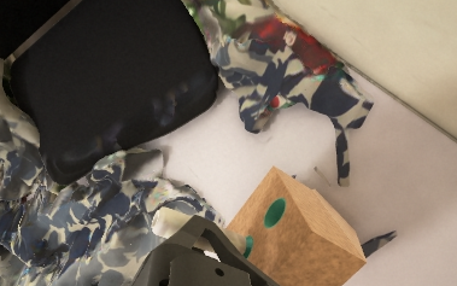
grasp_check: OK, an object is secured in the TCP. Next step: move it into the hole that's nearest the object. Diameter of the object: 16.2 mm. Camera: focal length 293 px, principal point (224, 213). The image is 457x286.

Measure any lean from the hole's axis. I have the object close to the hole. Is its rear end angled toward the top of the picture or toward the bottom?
Bottom
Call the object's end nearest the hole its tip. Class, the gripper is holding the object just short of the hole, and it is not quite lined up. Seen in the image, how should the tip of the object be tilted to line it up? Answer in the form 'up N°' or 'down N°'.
down 6°
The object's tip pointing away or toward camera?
away
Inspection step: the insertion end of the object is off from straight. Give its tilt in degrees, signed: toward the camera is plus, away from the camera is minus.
-6°
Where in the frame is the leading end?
(241, 248)
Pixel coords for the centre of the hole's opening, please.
(243, 250)
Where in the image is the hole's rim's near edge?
(249, 253)
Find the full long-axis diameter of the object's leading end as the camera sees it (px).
23 px
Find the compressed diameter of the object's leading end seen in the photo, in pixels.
12 px
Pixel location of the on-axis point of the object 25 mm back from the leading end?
(207, 236)
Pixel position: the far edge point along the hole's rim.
(238, 247)
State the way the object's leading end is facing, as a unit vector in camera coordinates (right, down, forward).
[0.84, 0.33, 0.44]
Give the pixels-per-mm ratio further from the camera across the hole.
0.7
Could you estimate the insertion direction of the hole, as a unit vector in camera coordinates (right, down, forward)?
[0.83, 0.44, 0.33]
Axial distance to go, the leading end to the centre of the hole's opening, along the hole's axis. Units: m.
0.0032 m
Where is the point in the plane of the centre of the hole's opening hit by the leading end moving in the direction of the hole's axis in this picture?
(245, 250)
